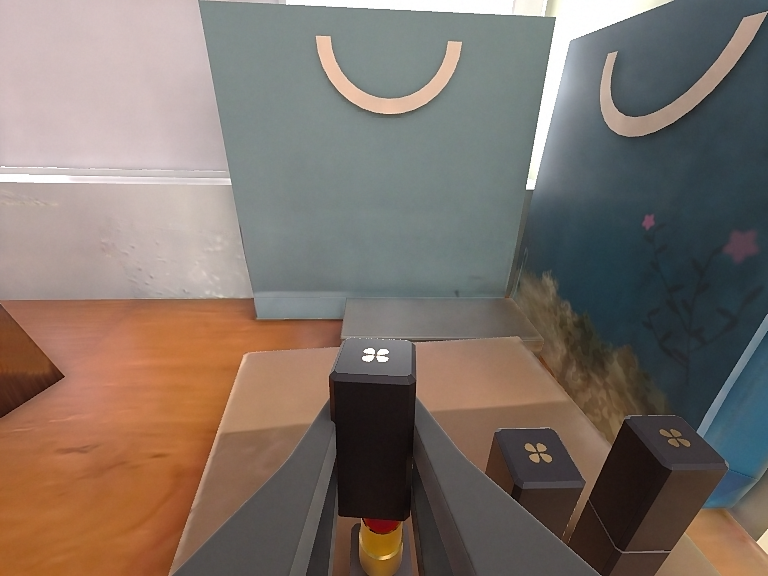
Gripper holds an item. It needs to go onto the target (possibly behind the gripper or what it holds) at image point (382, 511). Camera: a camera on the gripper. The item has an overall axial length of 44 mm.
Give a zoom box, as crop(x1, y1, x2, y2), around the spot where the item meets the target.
crop(200, 290, 480, 570)
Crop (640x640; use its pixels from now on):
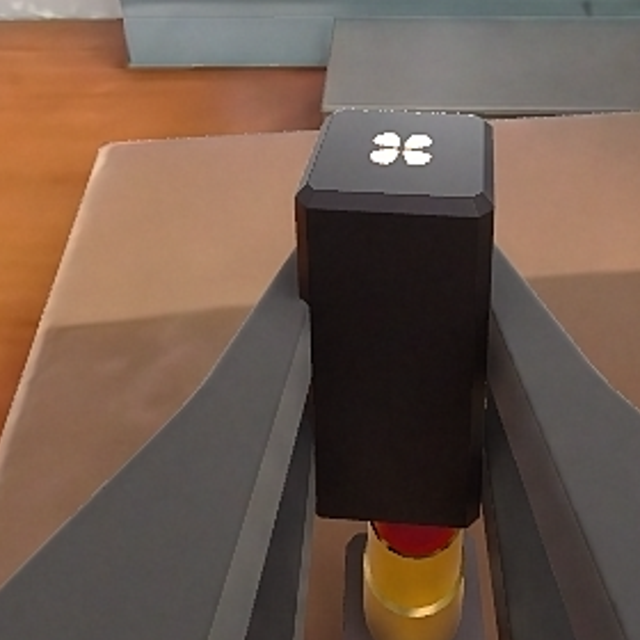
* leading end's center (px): (400, 447)
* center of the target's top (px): (416, 507)
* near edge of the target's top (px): (415, 559)
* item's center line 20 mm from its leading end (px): (401, 322)
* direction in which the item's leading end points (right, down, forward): [-0.01, 0.95, 0.32]
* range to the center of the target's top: 12.9 cm
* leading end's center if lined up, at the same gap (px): (418, 450)
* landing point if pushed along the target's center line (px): (399, 504)

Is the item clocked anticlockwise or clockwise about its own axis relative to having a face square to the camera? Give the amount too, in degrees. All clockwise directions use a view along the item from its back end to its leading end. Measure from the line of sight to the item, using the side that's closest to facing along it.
clockwise, 5°

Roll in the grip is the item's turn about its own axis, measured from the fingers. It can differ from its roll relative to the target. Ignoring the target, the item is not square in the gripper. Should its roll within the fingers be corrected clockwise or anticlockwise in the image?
Anticlockwise

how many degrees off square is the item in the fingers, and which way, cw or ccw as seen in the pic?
7° cw

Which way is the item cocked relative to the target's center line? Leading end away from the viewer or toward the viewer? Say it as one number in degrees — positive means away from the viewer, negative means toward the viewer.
-7

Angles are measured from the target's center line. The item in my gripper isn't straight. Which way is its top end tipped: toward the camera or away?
Away from the camera.

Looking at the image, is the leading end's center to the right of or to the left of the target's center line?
left
